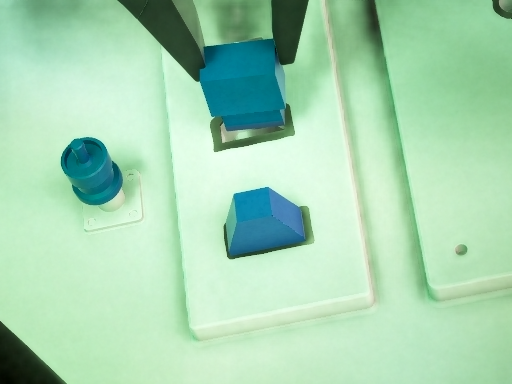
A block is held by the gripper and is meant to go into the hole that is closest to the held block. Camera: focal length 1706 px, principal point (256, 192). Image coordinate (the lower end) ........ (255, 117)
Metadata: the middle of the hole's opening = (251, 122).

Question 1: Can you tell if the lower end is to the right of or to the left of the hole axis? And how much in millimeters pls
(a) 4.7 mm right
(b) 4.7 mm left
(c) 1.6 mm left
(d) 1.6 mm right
d
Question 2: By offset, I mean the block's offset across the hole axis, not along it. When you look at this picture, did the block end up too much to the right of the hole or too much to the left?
right
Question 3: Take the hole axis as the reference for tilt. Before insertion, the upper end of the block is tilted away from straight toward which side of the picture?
Right
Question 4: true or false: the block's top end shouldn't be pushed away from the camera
true
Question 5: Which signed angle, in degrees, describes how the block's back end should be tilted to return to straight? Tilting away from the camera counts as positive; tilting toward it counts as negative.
-3°
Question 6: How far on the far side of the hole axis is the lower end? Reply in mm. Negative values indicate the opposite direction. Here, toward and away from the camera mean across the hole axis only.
-0.7
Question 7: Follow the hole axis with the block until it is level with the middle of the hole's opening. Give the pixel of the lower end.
(257, 121)
